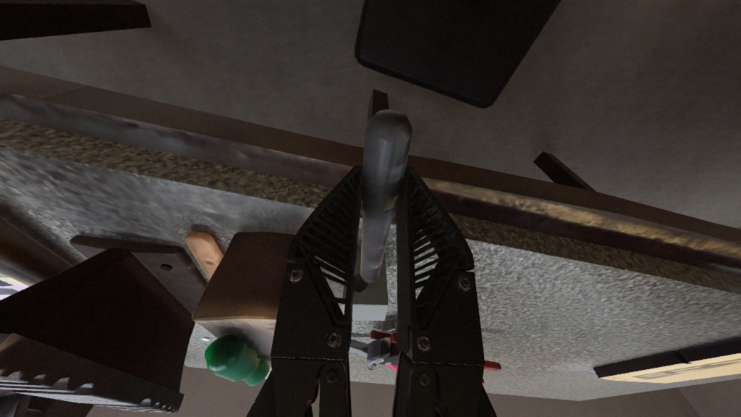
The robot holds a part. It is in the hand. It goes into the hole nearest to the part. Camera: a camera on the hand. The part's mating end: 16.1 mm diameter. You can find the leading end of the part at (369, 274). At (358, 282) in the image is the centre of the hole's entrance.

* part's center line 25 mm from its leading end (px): (371, 262)
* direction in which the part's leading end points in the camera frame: [-0.06, 0.63, 0.77]
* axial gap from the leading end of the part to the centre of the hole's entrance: 21 mm
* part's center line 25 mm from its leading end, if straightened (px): (371, 258)
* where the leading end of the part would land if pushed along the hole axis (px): (368, 287)

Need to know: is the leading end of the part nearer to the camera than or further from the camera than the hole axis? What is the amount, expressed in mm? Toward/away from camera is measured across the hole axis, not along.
4 mm nearer

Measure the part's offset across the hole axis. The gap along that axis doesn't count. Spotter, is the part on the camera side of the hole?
Yes

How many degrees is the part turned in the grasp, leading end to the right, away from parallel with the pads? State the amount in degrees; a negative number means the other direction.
0

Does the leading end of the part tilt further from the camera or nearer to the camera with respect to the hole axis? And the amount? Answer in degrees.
8° further
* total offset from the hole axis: 10 mm
